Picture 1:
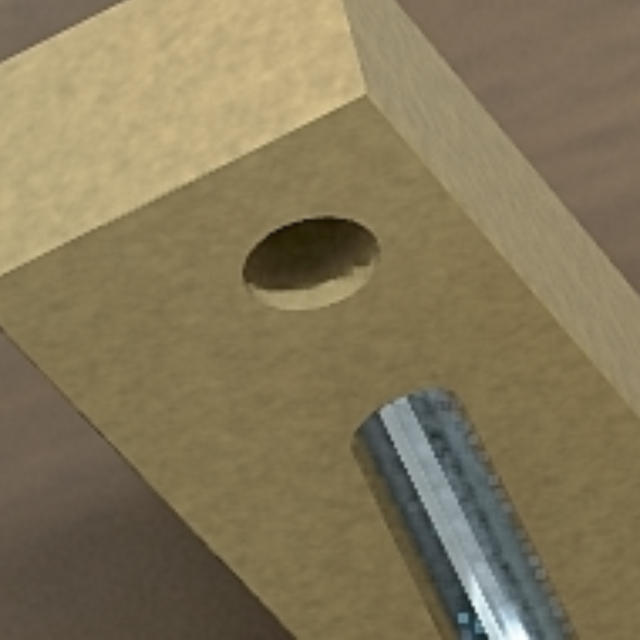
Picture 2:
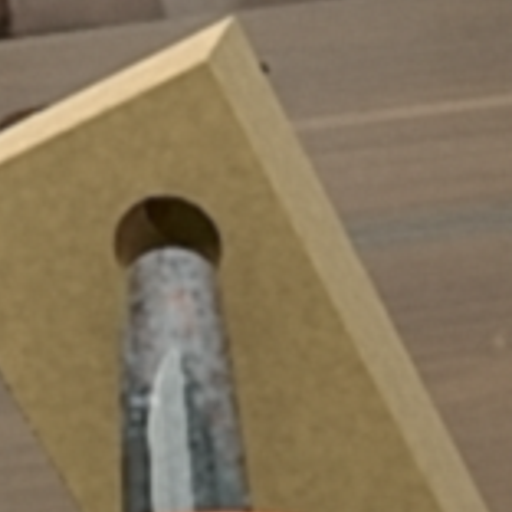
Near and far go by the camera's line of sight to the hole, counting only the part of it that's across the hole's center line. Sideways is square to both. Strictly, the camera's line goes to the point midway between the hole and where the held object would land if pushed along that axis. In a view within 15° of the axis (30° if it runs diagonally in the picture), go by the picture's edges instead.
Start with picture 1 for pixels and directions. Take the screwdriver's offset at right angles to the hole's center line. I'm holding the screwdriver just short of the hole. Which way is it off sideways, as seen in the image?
Right.

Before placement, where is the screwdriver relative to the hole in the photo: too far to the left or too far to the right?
It's too far to the right.

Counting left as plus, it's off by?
-3.5 mm

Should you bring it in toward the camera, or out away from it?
Out away from it

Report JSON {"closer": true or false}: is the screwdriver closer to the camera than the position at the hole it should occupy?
{"closer": true}

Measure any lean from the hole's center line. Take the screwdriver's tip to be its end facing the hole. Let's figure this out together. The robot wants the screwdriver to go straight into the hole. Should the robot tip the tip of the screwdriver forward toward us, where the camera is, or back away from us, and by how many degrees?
Back away from us, 10.0 degrees.

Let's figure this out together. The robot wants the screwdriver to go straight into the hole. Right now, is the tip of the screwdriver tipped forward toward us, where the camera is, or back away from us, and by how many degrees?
Forward toward us, 10.0 degrees.

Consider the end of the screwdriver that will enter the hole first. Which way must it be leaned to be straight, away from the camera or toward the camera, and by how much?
Away from the camera, 10.0°

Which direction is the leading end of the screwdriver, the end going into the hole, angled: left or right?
left

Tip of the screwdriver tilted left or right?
Left

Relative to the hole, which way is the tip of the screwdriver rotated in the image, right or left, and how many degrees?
Left, 9.8 degrees
